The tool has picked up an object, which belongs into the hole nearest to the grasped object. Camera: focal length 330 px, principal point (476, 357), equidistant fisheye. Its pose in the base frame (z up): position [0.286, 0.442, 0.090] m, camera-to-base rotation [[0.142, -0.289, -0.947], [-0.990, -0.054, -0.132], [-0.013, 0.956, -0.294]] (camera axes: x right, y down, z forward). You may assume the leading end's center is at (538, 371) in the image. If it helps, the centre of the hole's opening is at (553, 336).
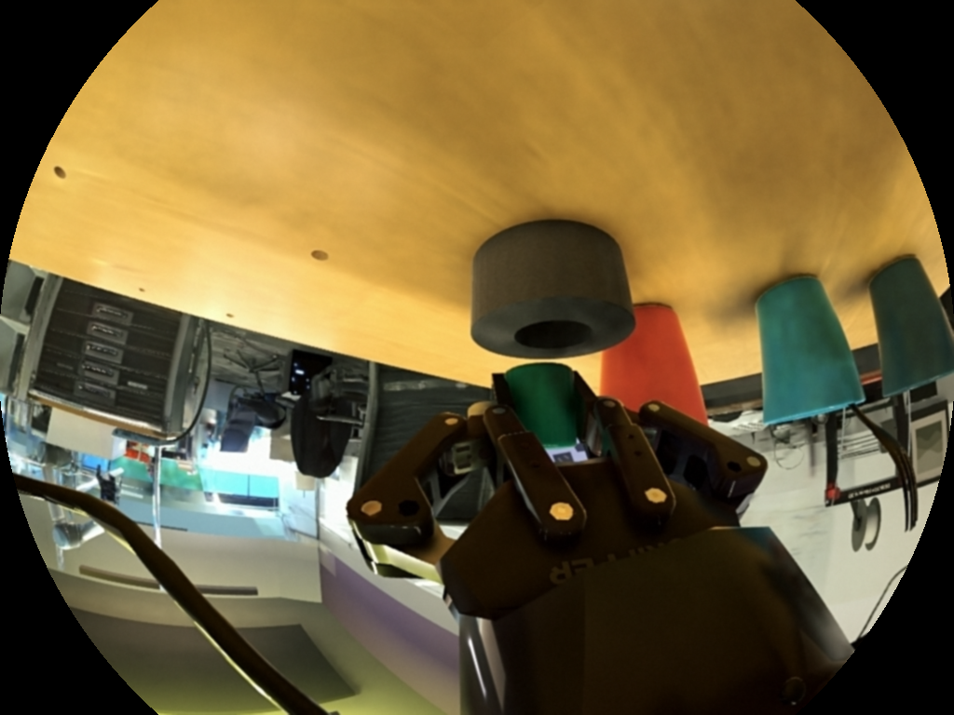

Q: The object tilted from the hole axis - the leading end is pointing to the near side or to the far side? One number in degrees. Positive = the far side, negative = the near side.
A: 1

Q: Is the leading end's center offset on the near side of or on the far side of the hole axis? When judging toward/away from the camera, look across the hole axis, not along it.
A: far side

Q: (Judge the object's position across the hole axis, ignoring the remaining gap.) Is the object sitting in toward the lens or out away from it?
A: out

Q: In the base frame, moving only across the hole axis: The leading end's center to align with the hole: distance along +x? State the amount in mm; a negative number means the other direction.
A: 16

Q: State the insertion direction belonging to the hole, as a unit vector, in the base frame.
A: [0.00, 0.00, -1.00]

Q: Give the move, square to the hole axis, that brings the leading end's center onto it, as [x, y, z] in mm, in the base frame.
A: [15.8, -3.0, 0.0]

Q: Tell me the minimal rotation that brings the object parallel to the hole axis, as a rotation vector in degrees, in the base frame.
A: [-1, -1, 0]

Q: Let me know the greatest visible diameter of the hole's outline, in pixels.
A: 79

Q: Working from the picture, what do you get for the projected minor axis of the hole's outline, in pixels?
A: 28

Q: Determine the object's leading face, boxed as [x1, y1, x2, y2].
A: [503, 360, 572, 380]

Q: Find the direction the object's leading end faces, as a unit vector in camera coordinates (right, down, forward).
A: [-0.01, -0.95, 0.31]

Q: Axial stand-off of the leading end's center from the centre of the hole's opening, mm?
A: 13 mm

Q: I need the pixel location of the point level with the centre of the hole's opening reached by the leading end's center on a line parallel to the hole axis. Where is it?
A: (537, 346)

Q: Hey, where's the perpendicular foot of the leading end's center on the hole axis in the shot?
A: (555, 362)

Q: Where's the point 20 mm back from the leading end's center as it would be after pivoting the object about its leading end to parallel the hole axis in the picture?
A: (539, 411)

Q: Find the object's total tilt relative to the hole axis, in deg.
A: 2
